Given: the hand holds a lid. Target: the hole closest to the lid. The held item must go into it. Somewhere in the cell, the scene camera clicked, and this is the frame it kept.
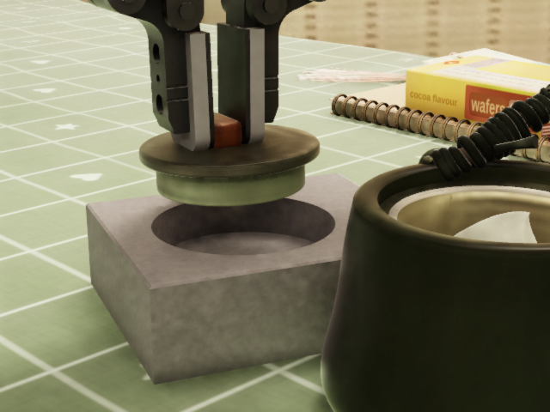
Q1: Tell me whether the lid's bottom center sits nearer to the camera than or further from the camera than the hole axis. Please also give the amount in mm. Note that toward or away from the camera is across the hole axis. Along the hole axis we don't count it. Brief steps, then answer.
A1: Bottom at [231, 185], hole at [243, 222]
Gap along the axis ≈ 11.0 mm
Pushed straight in, it lands at [231, 216]
Its miss has a component of 6.6 px further from the camera
Scale that way ≈ 0.96 px/mm
Offset = 6.6 / 0.96 = 6.9 mm
Answer: further, 6.9 mm

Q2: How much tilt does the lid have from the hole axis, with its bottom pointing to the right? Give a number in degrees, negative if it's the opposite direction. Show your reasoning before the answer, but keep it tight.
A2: Bottom at [231, 185]
20 mm back along its center line: [228, 126]
If it were straight, that would be at [229, 126]
The difference has a component of 1.2 px to the left
At about 3.07 px/mm, that's 1.2 / 3.07 = 0.4 mm
Its back end leans asin(0.4 / 20) = 1° that way, so its bottom points to the right
Answer: +1
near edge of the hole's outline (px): [244, 255]
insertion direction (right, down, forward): [0.01, 0.95, 0.31]
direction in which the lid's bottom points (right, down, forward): [0.03, 0.96, 0.29]
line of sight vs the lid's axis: 74°
